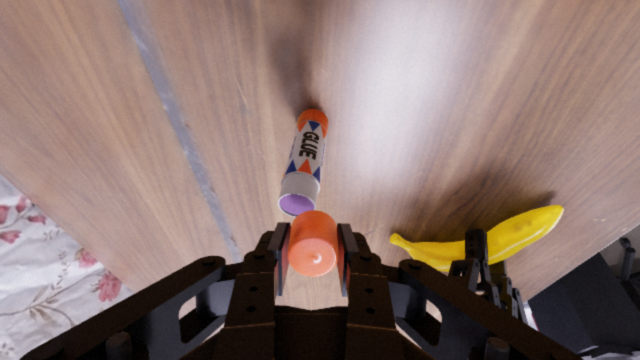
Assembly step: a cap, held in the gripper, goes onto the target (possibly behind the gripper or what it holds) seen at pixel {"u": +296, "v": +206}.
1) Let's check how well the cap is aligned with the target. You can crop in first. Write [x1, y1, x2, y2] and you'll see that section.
[250, 170, 400, 320]
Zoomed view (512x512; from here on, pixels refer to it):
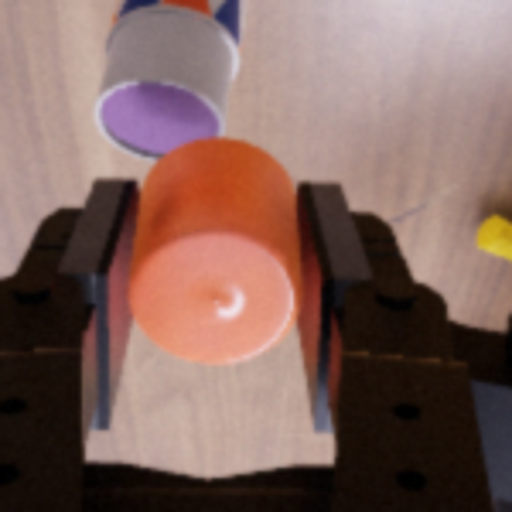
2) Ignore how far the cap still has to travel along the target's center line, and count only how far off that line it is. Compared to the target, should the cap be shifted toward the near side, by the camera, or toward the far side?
Toward the far side, 3.4 mm.
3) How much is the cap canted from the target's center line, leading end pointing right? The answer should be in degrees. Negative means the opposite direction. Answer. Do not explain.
-2.2
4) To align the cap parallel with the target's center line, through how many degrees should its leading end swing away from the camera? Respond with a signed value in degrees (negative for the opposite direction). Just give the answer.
-22.2
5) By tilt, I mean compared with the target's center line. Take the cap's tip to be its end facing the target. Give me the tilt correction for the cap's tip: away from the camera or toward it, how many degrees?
Toward the camera, 22.2°
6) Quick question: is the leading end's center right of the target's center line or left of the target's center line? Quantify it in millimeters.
12.9 mm right
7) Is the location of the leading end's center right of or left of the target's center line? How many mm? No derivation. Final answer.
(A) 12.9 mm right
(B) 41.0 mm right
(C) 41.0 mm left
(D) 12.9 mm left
A
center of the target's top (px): [159, 123]
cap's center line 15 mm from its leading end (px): [216, 259]
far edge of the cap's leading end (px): [207, 268]
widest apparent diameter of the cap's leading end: 157 px
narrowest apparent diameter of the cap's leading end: 131 px
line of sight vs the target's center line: 52.1°
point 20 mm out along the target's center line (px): [141, 213]
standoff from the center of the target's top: 18.1 mm
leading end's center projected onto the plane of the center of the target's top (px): [229, 123]
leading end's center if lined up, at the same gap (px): [143, 204]
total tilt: 22.3°
